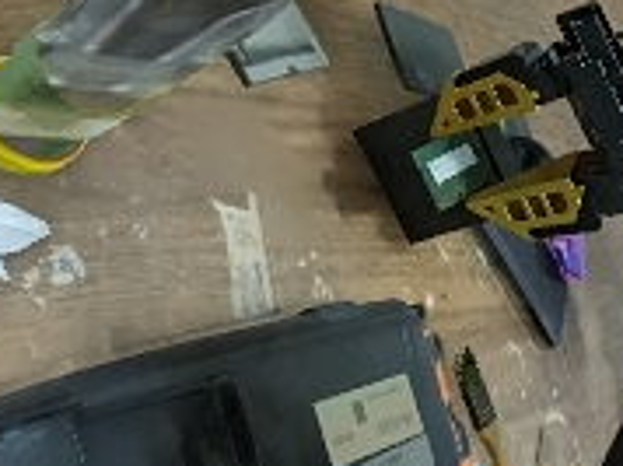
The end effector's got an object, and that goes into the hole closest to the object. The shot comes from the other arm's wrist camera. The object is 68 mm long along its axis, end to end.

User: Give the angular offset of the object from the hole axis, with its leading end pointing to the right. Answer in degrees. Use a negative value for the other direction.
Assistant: +1
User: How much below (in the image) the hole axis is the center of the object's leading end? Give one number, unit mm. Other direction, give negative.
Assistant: -1
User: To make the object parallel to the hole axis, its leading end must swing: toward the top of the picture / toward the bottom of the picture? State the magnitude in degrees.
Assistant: 2° down
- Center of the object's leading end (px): [481, 152]
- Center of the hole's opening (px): [479, 152]
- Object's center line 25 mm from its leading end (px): [462, 162]
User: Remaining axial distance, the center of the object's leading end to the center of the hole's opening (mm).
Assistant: Hard to tell at this size: about 0 to 14 mm. A closer look would settle it.
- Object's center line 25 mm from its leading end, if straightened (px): [463, 161]
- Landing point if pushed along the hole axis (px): [482, 152]
